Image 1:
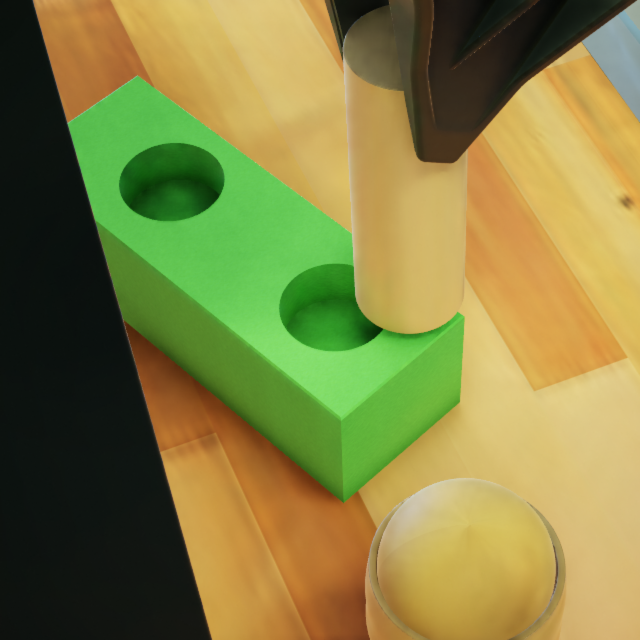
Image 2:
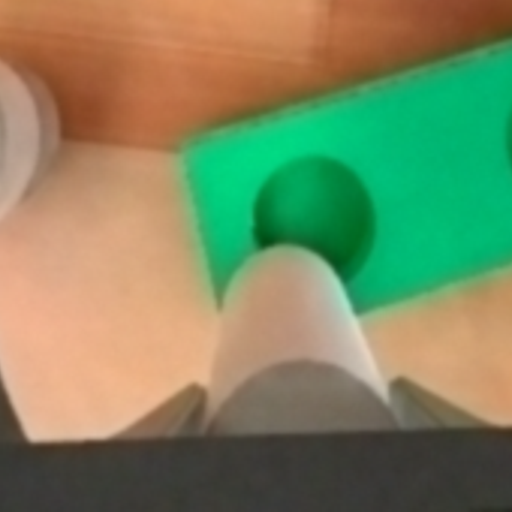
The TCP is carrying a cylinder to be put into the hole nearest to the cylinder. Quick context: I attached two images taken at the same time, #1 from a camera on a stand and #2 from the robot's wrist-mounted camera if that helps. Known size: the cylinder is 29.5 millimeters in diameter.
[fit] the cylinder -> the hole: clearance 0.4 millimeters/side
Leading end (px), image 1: (409, 290)
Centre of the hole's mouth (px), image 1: (335, 306)
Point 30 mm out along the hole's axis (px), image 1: (332, 234)
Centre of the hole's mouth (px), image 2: (313, 222)
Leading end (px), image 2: (285, 316)
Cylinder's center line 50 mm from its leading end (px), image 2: (292, 388)
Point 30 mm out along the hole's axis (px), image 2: (320, 246)
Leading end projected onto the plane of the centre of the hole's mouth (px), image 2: (284, 313)
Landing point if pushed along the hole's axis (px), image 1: (409, 296)
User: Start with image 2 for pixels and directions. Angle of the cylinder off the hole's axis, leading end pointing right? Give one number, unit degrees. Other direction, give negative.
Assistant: -1
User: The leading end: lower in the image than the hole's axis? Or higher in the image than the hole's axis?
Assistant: Lower
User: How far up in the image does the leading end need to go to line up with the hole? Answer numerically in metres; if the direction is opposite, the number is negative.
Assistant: 0.0193
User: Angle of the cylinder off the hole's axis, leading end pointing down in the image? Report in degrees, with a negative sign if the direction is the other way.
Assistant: 1
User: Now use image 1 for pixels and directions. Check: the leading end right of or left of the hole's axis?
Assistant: Right
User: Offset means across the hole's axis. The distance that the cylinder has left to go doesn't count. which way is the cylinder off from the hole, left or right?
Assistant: right
